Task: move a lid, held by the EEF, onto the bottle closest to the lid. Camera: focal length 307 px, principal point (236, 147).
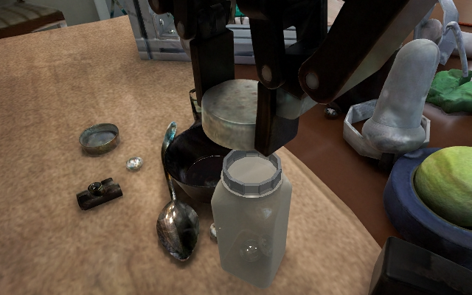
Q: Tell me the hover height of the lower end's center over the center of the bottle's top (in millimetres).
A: 32.7

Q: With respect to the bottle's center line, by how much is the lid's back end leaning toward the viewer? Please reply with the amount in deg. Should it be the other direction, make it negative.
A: 0

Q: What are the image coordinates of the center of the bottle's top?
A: (251, 163)

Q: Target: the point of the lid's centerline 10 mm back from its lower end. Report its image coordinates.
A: (243, 109)

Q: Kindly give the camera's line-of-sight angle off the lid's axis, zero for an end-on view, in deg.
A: 53

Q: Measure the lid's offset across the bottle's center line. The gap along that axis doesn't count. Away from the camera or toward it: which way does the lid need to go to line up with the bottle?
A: away

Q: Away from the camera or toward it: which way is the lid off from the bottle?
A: toward

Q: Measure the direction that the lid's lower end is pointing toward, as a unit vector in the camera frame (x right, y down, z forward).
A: [-0.05, 0.75, 0.66]

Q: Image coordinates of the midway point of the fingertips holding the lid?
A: (245, 122)

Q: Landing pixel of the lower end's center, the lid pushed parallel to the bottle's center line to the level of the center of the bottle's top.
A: (244, 171)

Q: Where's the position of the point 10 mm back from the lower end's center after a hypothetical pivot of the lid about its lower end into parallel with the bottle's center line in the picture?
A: (241, 109)

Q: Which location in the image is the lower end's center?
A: (242, 125)
